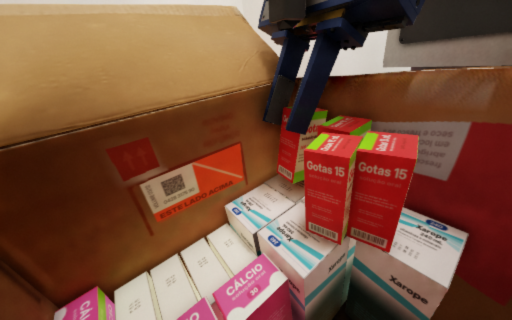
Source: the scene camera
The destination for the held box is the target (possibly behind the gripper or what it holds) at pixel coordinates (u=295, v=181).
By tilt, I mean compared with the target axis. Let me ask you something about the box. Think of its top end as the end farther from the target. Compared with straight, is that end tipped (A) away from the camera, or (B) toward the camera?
A
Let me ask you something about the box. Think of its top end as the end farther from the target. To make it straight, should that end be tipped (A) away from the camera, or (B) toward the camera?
B
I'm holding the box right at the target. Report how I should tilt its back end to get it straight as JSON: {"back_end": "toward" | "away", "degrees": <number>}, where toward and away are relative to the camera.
{"back_end": "toward", "degrees": 5}
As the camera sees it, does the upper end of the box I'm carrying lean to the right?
Yes
